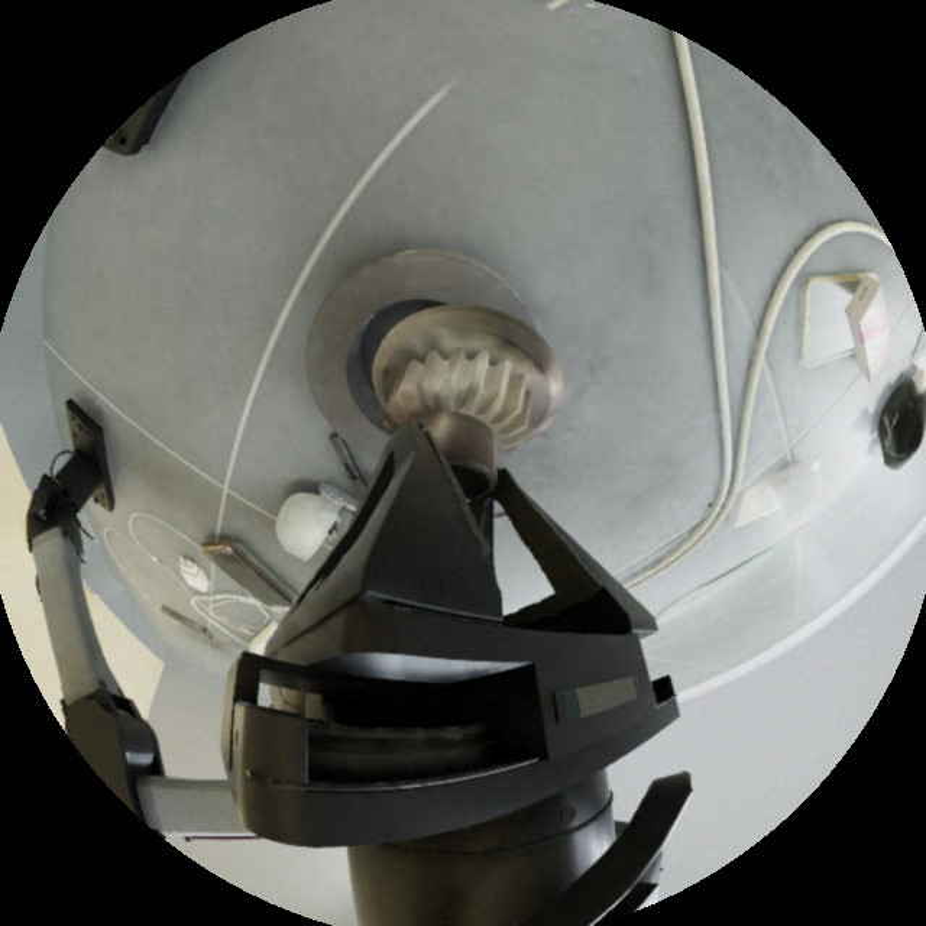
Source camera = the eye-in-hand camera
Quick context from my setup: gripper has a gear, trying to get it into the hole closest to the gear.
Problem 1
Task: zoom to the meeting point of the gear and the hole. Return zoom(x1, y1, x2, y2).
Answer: zoom(210, 90, 680, 560)
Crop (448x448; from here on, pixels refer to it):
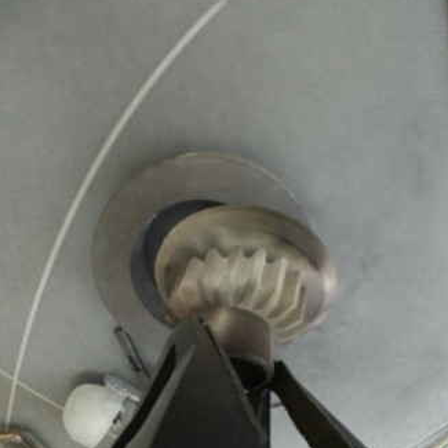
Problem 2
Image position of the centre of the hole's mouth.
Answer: [199, 274]
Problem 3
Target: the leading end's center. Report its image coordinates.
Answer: [245, 281]
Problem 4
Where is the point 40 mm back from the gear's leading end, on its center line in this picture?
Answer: [230, 360]
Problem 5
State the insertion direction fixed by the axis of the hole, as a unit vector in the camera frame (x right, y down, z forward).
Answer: [0.02, -0.63, 0.77]
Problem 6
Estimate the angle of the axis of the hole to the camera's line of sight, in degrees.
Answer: 26°
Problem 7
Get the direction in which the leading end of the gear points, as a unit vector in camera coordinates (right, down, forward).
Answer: [0.14, -0.85, 0.50]
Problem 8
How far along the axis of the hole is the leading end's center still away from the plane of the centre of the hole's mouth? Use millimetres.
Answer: 33.5 mm
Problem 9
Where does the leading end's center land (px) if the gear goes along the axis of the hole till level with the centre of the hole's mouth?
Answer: [245, 254]
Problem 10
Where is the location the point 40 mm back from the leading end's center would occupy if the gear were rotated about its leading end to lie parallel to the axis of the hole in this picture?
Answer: [243, 334]
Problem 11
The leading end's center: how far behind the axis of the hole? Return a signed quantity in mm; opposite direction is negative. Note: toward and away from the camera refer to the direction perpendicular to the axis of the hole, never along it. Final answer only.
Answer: -16.7
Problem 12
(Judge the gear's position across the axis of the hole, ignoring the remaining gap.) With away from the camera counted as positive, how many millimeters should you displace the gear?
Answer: 16.7 mm
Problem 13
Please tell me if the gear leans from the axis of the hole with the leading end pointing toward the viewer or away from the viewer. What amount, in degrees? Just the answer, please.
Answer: Toward, 21°
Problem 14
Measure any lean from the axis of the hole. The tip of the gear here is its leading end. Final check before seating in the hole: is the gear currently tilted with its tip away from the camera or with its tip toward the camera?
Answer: It is tilted with its tip 21° toward the camera.
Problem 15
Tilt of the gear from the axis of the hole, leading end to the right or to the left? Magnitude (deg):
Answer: Right, 3°
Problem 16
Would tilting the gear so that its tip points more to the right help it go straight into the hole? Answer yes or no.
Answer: no
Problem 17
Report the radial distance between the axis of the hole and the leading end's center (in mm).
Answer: 27.9 mm
